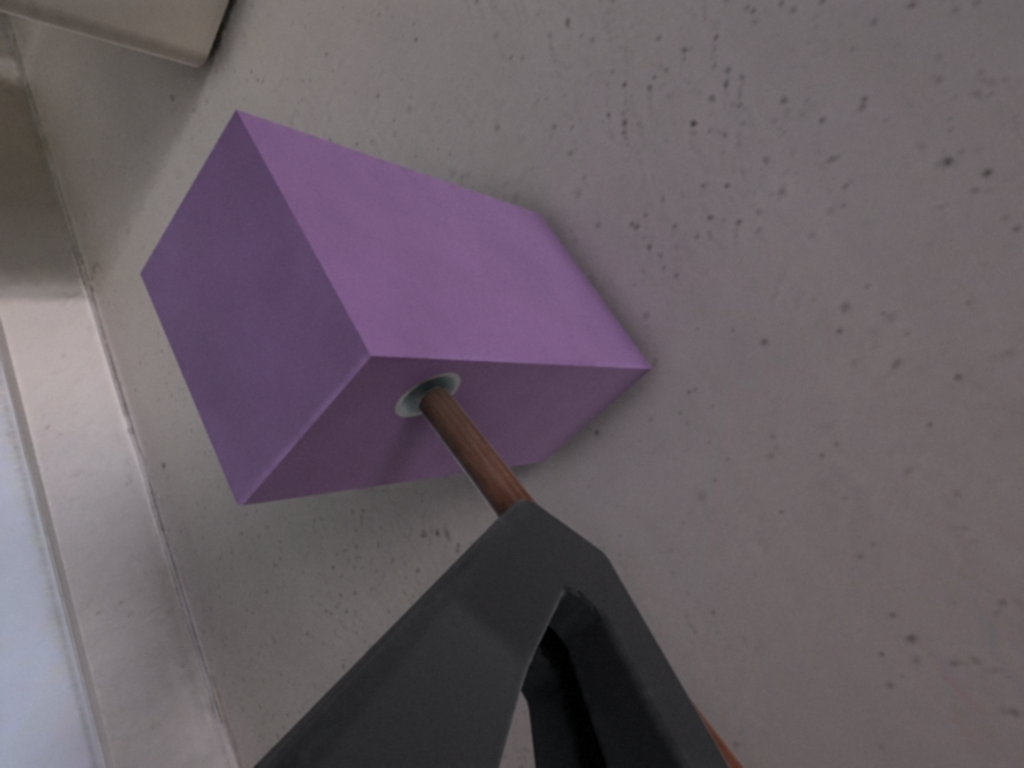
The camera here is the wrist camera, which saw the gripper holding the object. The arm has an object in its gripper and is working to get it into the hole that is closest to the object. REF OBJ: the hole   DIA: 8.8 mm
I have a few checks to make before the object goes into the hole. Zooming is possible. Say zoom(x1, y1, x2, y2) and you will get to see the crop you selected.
zoom(370, 320, 510, 460)
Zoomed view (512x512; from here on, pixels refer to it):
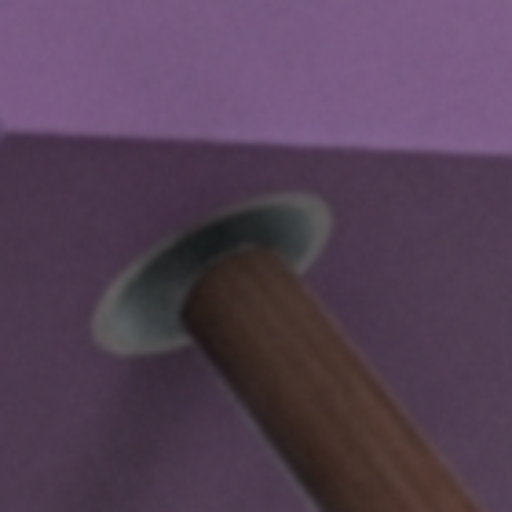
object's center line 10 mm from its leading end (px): (371, 475)

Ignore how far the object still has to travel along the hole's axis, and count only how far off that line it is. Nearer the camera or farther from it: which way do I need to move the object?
Farther from it.

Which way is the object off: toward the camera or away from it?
Toward the camera, 1 mm.
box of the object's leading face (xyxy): [167, 233, 271, 318]
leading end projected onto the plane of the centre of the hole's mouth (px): (214, 265)
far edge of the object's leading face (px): (231, 296)
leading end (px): (220, 276)
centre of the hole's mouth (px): (214, 275)
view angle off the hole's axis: 66 degrees

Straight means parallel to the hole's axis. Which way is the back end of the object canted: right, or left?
It's canted right.

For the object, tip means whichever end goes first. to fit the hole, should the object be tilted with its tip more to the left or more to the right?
right
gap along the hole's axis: 1 mm
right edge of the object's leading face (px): (271, 239)
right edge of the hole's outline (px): (313, 219)
